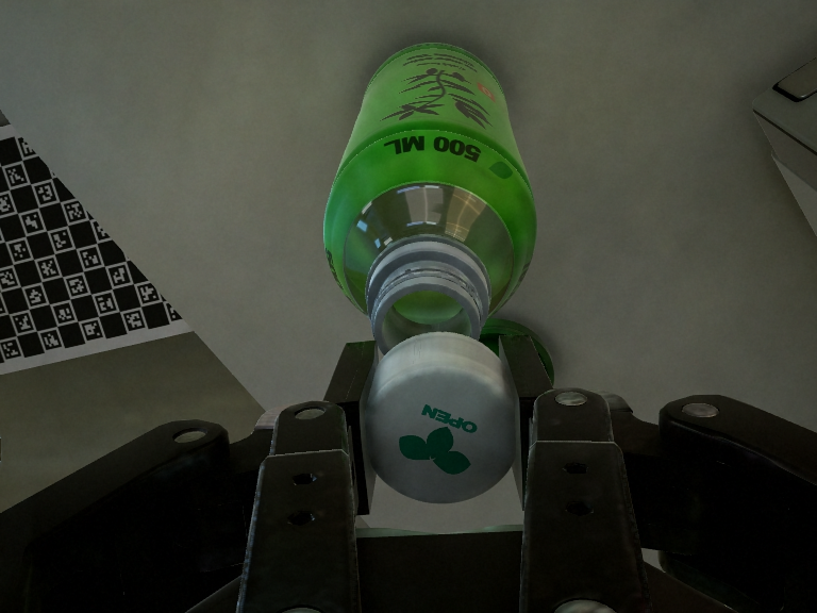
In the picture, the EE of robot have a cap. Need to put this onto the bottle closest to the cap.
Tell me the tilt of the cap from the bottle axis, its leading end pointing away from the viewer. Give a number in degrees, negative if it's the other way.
+9
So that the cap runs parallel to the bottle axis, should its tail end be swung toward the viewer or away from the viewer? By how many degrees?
Away, 9°
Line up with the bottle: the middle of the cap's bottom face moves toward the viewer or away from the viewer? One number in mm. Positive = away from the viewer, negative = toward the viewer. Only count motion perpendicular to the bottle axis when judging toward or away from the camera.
-0.1
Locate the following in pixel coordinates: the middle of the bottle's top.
(426,330)
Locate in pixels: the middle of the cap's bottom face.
(440,397)
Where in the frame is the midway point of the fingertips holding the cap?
(440,381)
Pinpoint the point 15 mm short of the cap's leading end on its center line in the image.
(440,432)
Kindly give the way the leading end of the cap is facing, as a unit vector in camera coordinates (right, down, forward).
[0.04, -0.33, 0.94]
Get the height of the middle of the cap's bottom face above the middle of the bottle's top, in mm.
26.7 mm
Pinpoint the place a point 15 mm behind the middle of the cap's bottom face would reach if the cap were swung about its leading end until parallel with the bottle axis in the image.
(440,443)
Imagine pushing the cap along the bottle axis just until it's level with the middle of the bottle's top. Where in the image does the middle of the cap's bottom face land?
(440,331)
